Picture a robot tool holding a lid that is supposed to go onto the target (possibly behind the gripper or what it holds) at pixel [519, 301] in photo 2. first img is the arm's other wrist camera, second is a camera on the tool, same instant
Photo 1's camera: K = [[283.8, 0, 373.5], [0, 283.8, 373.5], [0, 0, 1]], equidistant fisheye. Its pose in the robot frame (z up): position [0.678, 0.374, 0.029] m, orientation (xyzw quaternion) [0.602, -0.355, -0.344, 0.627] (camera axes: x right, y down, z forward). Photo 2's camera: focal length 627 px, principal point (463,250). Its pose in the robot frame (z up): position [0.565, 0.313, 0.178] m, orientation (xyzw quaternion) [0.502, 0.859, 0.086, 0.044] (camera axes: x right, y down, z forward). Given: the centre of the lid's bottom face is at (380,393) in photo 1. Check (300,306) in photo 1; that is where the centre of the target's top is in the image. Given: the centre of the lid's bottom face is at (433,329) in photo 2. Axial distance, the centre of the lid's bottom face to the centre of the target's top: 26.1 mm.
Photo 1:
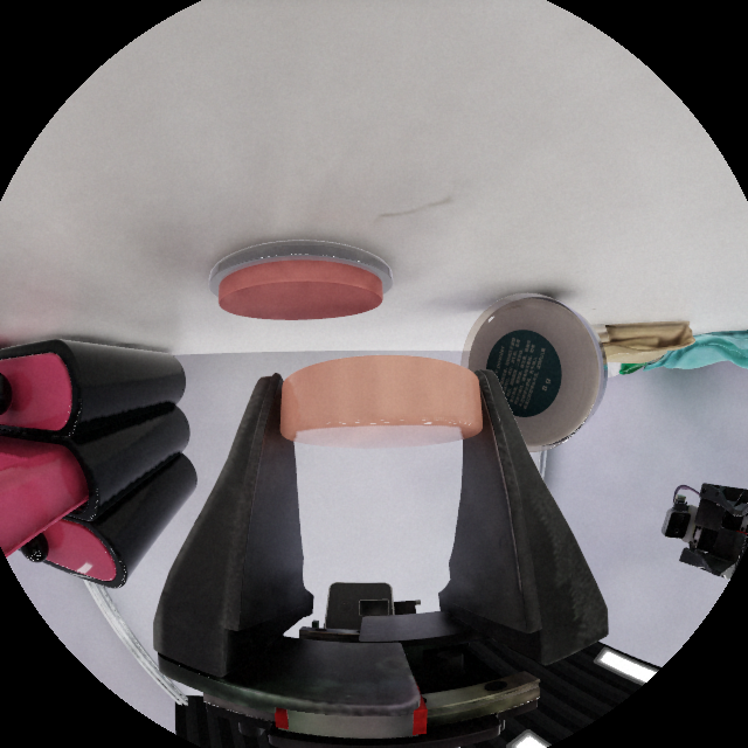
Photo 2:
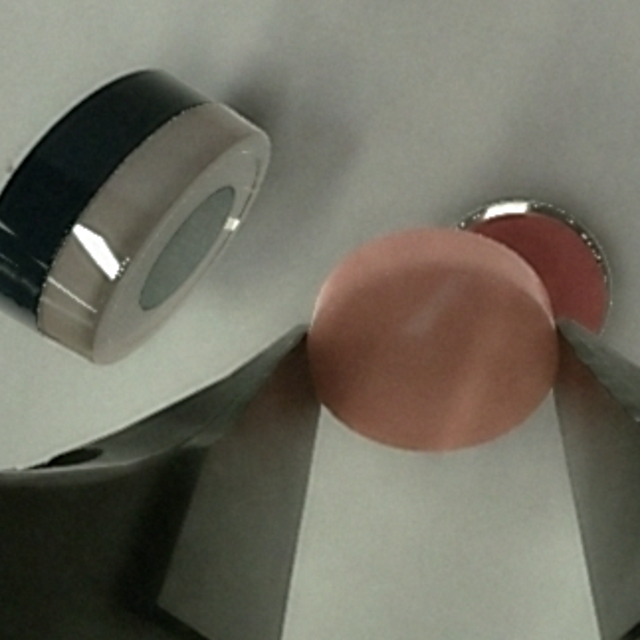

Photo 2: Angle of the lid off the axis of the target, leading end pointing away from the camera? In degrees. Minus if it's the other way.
-21

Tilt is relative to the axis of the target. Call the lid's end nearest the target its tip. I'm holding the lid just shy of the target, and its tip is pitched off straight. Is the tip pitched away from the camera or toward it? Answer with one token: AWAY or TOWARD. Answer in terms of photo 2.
TOWARD

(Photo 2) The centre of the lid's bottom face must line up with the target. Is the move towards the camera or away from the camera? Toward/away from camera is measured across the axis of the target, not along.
Away

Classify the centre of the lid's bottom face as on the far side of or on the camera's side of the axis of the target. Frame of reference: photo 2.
Camera's side
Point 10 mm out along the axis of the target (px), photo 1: (300,340)
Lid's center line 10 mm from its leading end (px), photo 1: (381,427)
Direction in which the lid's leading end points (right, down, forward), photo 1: [-0.01, -0.94, 0.34]
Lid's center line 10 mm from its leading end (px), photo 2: (433,358)
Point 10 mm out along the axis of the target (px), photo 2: (522,312)
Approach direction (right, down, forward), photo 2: [-0.01, -0.19, 0.98]
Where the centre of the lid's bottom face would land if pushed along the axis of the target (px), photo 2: (437,299)
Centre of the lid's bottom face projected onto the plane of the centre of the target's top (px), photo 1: (377,303)

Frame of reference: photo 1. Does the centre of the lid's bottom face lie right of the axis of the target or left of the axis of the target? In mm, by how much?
Right, 22.7 mm

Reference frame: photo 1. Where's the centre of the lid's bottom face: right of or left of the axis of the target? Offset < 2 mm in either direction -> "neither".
Right
